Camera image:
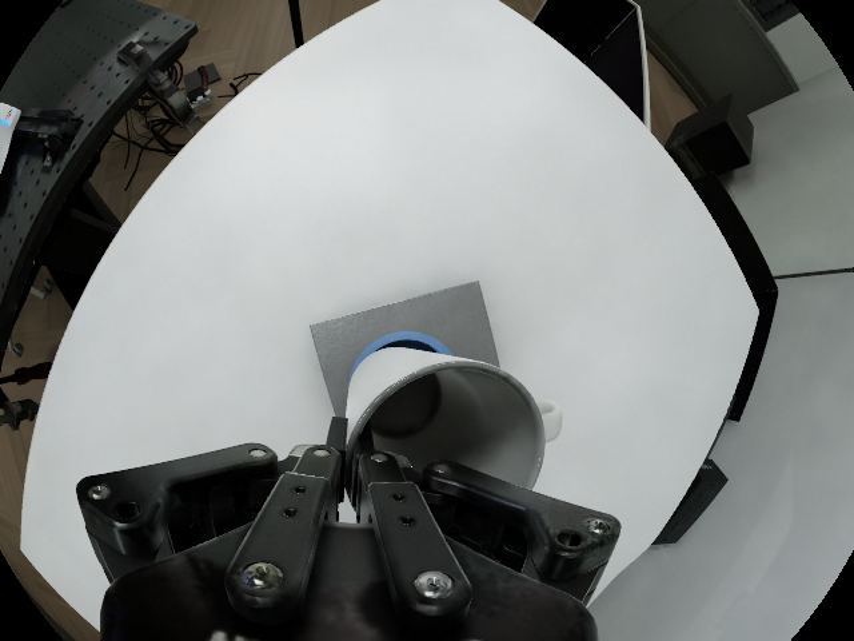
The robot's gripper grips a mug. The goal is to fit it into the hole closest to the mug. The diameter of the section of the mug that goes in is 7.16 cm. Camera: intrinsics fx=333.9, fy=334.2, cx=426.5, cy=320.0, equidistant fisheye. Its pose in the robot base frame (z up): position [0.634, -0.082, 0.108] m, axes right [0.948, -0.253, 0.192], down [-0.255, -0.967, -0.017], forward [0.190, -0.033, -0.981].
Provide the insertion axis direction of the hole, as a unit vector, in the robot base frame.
[0.00, 0.00, -1.00]
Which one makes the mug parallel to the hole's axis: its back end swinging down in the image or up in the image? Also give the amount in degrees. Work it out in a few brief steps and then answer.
Leading end at (395, 393)
50 mm back along its center line: (410, 412)
If it were straight, that would be at (404, 409)
The difference has a component of 3.1 px down in the image
At about 1.6 px/mm, that's 3.1 / 1.6 = 1.9 mm
Its back end leans asin(1.9 / 50) = 2° that way, so its leading end points up in the image
So: Up, 2 degrees
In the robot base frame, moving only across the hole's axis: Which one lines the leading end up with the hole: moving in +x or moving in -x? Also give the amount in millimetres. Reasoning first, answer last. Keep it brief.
Move right ≈ 9.2 mm, along [0.97, -0.26, 0.00]
Move down in the image ≈ -2.0 mm, along [-0.26, -0.97, 0.00]
x: 9.2 × 0.97 + -2.0 × -0.26 = 9.4 mm
So: +x, 9.4 mm
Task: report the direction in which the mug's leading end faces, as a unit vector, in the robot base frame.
[-0.06, 0.06, -1.00]
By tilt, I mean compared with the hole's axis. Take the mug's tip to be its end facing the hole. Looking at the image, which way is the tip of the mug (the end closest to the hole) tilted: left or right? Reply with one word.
left
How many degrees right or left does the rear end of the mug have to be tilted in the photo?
4° left.
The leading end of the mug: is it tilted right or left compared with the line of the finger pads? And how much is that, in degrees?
Left, 4 degrees
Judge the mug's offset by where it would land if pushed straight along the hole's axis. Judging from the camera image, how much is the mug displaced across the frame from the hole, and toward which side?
9.2 mm toward the left
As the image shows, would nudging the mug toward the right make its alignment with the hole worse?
No
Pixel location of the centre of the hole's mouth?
(407, 389)
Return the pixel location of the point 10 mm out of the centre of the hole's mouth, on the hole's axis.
(409, 392)
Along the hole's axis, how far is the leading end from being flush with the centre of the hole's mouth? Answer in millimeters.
Hard to tell from nearly end-on: roughly 0 to 17 mm. A side view would settle it.
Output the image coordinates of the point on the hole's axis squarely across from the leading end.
(407, 390)
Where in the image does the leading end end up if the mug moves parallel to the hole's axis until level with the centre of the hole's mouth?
(395, 392)
